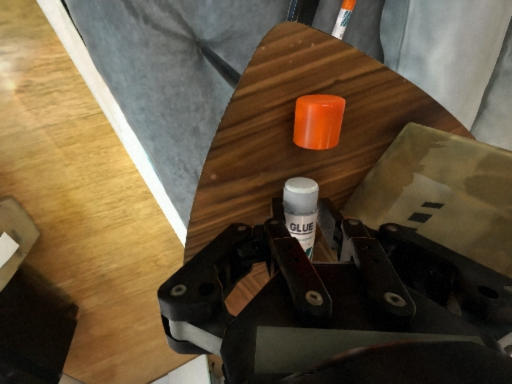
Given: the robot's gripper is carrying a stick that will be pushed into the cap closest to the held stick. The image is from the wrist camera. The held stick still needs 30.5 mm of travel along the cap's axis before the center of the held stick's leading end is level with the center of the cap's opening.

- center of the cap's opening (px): (315, 141)
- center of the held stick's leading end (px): (301, 182)
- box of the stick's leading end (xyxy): [285, 176, 317, 188]
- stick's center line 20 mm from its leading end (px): (299, 207)
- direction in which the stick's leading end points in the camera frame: [-0.02, -0.91, -0.42]
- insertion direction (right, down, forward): [-0.03, -0.84, -0.55]
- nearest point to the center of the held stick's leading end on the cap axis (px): (310, 182)
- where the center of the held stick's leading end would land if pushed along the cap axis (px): (305, 140)
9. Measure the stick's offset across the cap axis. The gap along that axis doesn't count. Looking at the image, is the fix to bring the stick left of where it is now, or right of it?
The fix is to bring it right.
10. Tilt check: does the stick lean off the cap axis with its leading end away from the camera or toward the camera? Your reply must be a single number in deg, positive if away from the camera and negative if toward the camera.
8
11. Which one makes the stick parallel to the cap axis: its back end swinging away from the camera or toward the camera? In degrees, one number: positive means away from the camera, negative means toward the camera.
8
